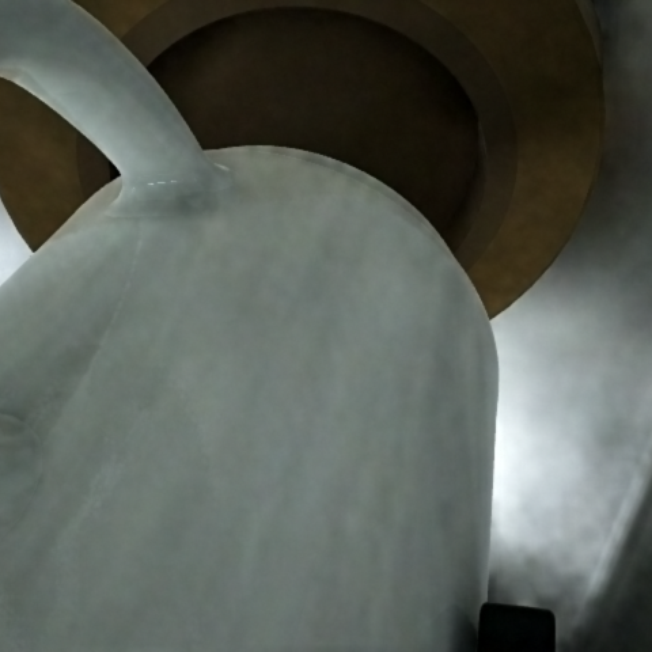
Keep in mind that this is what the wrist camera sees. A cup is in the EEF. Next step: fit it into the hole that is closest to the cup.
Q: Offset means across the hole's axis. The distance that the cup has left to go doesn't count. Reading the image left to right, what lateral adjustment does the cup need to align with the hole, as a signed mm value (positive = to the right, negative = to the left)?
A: +1.6 mm
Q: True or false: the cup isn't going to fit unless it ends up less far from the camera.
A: True
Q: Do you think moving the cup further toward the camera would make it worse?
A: No
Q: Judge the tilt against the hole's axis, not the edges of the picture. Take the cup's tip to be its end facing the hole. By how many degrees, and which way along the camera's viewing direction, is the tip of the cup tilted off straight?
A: 6° away from the camera
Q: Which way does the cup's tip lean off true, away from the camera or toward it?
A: Away
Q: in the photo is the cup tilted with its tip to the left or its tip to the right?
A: right
